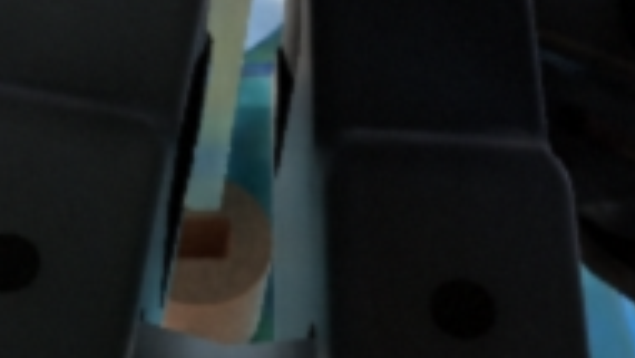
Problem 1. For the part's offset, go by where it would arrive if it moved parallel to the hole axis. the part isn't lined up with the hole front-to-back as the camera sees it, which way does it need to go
forward, toward the camera
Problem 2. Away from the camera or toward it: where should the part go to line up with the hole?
Toward it
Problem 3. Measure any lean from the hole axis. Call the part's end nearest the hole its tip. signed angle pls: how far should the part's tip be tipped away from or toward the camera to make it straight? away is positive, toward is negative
-9°
